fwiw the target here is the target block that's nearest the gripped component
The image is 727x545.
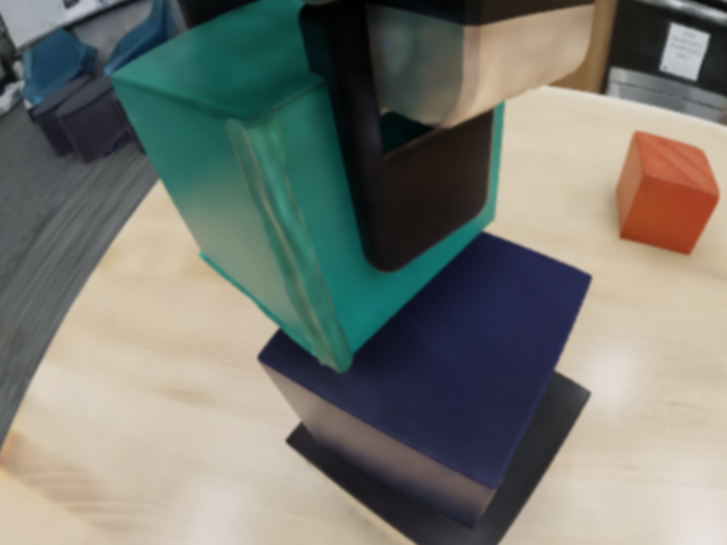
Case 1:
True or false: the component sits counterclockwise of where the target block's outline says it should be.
False.

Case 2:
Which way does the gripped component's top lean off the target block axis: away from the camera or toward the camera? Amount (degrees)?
0 degrees

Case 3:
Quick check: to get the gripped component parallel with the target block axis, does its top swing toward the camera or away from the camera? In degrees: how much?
0 degrees

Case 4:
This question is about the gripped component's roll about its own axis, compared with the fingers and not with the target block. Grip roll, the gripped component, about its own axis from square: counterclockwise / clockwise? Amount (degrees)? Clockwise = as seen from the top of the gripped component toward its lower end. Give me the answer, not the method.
counterclockwise, 10 degrees

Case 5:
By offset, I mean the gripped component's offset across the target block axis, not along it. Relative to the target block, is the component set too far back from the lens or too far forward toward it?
Too far back from the lens, 17.8 mm.

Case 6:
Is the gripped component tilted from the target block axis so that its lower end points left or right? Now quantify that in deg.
0 degrees
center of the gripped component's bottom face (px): [341, 236]
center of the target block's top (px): [433, 311]
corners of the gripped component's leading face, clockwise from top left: [197, 257], [344, 149], [499, 221], [338, 379]
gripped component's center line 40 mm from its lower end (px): [295, 49]
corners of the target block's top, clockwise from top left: [390, 196], [595, 273], [496, 492], [252, 357]
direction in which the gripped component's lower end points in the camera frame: [0.08, 0.52, 0.85]
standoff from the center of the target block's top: 5.9 mm
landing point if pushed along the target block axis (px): [346, 256]
